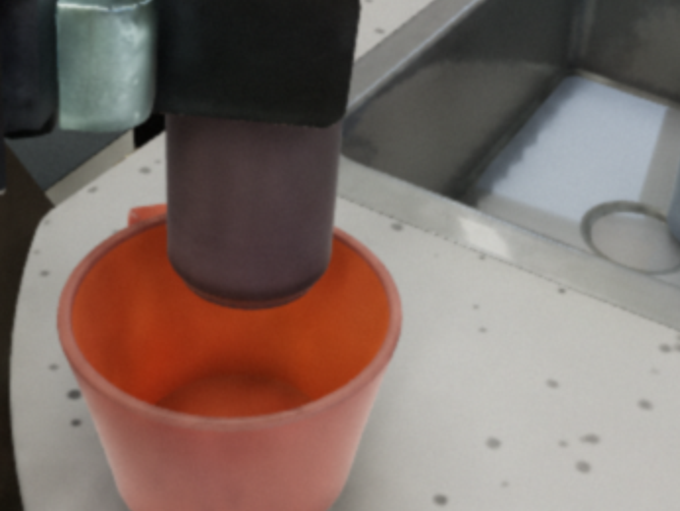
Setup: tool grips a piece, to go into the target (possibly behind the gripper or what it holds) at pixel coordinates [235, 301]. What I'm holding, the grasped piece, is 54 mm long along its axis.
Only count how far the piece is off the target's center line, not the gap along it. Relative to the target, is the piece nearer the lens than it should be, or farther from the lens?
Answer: Farther

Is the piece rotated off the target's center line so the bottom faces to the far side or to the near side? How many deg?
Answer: Near side, 3°

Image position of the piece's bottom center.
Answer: (249, 268)

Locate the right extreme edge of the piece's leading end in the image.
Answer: (320, 269)

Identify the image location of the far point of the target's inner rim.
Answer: (237, 209)

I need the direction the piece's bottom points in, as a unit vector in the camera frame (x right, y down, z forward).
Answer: [-0.16, 0.80, 0.57]

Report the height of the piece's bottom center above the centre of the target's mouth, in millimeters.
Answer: 3.3 mm

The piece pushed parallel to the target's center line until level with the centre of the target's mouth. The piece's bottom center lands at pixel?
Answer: (249, 282)
